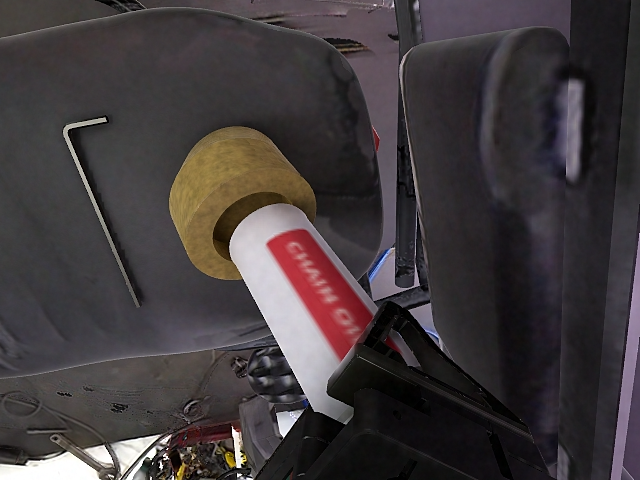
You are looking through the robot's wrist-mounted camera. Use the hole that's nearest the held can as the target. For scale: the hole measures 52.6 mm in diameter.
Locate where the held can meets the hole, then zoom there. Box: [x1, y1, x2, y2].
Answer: [190, 140, 420, 370]
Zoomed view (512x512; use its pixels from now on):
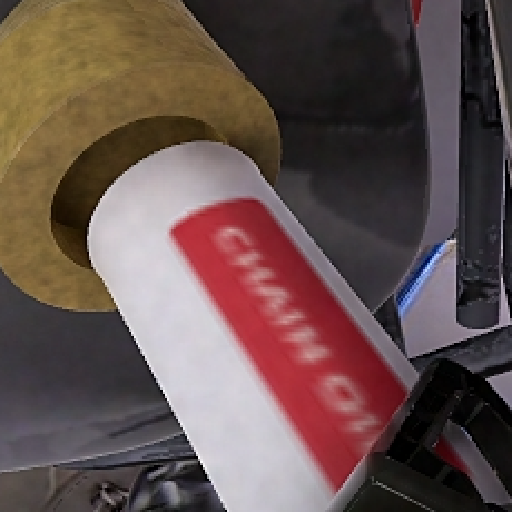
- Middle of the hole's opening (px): (147, 198)
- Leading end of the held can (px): (177, 218)
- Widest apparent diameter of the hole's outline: 199 px
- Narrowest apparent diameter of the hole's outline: 140 px
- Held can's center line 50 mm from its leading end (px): (262, 348)
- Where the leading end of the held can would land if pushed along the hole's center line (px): (172, 210)

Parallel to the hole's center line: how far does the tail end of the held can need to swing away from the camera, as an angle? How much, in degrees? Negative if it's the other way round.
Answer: -1

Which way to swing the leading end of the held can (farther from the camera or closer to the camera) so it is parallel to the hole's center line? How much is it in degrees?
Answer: Farther, 1°

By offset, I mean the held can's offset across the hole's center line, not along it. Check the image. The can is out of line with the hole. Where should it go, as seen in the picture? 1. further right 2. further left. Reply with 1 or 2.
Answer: 2

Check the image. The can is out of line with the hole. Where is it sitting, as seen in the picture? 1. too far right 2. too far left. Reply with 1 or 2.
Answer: 1

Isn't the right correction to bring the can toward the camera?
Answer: Yes

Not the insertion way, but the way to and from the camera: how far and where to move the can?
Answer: 9.2 mm closer to the camera
